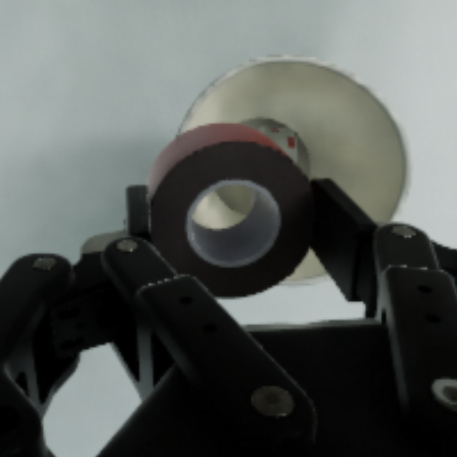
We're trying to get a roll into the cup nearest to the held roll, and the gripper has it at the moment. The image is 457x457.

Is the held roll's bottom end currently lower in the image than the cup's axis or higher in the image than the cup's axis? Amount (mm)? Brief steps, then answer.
Leading end at (220, 196), cup at (288, 169)
Gap along the axis ≈ 18.0 mm
Pushed straight in, it lands at (219, 193)
Its miss has a component of 24.1 px down in the image
Scale that way ≈ 2.62 px/mm
Offset = 24.1 / 2.62 = 9.2 mm
So: Lower, 9.2 mm
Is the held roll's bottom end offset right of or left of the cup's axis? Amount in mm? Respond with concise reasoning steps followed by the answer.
Leading end at (220, 196), cup at (288, 169)
Gap along the axis ≈ 18.0 mm
Pushed straight in, it lands at (219, 193)
Its miss has a component of 69.4 px left
Scale that way ≈ 2.67 px/mm
Offset = 69.4 / 2.67 = 26.0 mm
So: Left, 26.0 mm
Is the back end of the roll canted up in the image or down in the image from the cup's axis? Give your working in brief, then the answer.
Leading end at (220, 196)
20 mm back along its center line: (230, 218)
If it were straight, that would be at (221, 199)
The difference has a component of 18.6 px down in the image
At about 3.16 px/mm, that's 18.6 / 3.16 = 5.9 mm
Its back end leans asin(5.9 / 20) = 17° that way, so its leading end points up in the image
So: Down
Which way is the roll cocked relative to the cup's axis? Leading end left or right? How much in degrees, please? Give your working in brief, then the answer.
Leading end at (220, 196)
20 mm back along its center line: (230, 218)
If it were straight, that would be at (221, 199)
The difference has a component of 9.7 px right
At about 3.2 px/mm, that's 9.7 / 3.2 = 3.0 mm
Its back end leans asin(3.0 / 20) = 9° that way, so its leading end points left
So: Left, 9°
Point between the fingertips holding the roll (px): (227, 205)
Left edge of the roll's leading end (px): (144, 199)
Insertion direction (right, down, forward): [0.13, 0.00, 0.99]
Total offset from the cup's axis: 27.6 mm
